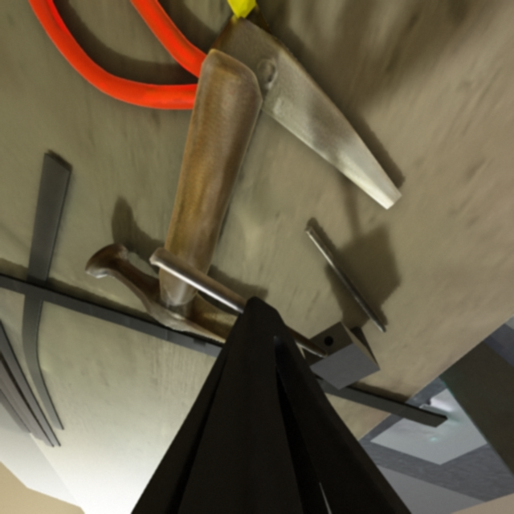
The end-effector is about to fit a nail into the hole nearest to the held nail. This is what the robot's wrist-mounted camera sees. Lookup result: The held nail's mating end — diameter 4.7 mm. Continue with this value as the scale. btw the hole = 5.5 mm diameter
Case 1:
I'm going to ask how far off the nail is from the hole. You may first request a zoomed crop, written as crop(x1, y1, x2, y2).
crop(270, 330, 370, 430)
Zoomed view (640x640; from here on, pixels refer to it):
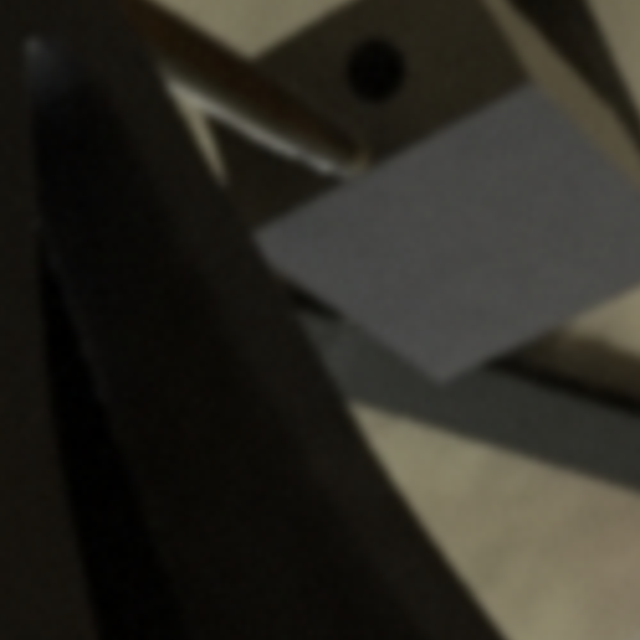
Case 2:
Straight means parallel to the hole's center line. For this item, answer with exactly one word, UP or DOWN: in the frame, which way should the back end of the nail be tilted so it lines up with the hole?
UP
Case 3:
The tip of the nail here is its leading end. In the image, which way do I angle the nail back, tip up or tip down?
Tip down
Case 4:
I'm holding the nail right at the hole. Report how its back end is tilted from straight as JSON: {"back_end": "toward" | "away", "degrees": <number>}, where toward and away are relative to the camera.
{"back_end": "toward", "degrees": 5}
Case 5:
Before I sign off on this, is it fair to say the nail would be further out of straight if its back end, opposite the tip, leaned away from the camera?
No
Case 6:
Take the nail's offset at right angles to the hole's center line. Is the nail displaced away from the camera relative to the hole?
No
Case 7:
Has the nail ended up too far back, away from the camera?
No
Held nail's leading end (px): [347, 153]
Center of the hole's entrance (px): [374, 69]
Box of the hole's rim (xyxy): [345, 38, 405, 102]
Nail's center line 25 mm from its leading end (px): [183, 56]
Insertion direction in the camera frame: [0.66, 0.63, 0.41]
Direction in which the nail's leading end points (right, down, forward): [0.66, 0.55, 0.50]
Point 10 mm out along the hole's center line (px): [315, 16]
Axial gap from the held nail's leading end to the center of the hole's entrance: 0.0010 m
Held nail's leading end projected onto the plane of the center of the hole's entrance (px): [354, 158]
